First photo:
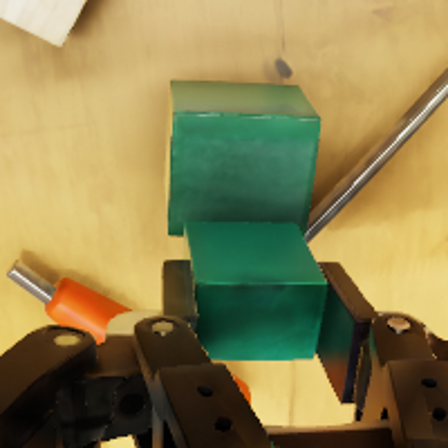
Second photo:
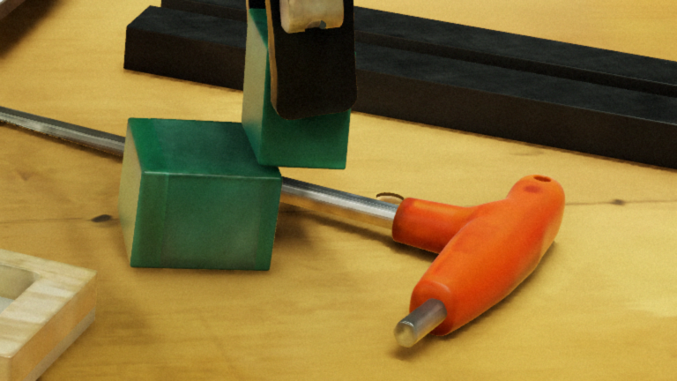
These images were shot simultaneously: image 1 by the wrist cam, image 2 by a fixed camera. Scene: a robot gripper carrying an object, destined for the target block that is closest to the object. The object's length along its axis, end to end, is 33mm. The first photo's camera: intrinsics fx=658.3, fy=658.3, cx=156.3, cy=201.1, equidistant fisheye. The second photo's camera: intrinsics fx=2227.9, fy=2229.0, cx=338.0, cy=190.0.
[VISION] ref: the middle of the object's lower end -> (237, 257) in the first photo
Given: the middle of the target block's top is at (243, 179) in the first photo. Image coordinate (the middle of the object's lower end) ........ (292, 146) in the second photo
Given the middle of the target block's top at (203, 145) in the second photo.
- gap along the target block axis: 0.4 mm
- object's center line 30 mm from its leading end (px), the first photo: (250, 321)
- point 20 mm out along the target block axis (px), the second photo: (210, 74)
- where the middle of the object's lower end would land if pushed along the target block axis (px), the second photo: (292, 148)
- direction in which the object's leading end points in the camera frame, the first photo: [0.00, -0.45, 0.89]
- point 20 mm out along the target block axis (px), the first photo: (253, 213)
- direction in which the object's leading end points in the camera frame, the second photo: [-0.12, 0.92, 0.37]
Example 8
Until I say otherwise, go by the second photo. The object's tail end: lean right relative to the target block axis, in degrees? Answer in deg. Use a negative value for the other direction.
0.6
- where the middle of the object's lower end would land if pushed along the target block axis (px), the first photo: (237, 256)
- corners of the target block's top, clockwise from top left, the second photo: (126, 115), (261, 121), (284, 176), (141, 171)
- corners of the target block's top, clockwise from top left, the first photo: (171, 110), (324, 117), (306, 241), (165, 238)
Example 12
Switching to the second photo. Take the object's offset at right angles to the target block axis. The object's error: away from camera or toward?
Away from the camera.
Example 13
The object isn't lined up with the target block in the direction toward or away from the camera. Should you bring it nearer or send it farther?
Nearer
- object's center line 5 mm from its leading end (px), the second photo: (294, 129)
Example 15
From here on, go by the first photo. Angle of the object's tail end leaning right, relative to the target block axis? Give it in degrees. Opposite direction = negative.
-0.3
